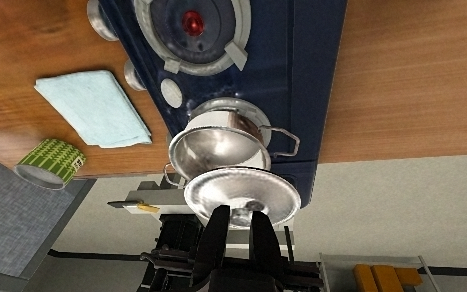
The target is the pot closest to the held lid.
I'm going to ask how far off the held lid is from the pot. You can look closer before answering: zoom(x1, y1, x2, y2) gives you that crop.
zoom(140, 40, 370, 270)
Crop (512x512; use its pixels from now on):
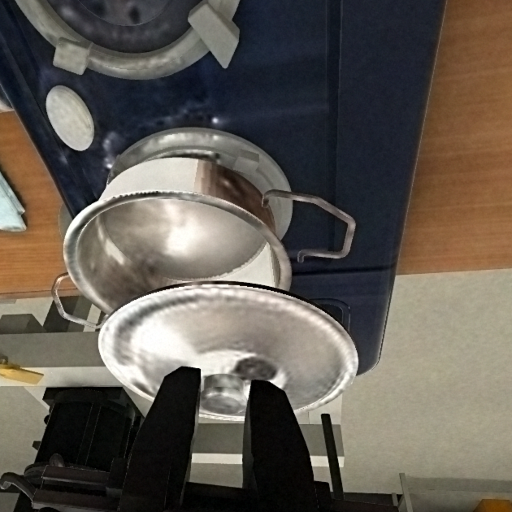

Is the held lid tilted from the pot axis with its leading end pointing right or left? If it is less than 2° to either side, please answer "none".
none

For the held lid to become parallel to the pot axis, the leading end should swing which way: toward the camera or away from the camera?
Toward

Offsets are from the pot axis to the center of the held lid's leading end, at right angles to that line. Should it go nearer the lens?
Yes

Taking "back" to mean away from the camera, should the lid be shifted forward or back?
forward
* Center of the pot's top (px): (175, 278)
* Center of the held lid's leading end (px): (226, 361)
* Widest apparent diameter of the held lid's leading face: 259 px
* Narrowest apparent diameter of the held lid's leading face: 136 px
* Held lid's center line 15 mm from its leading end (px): (223, 400)
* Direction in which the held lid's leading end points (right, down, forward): [0.09, -0.70, 0.71]
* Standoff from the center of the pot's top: 29.4 mm
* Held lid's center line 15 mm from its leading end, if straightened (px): (224, 400)
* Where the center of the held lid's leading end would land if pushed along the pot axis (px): (230, 297)
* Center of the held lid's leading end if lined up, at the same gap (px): (164, 343)
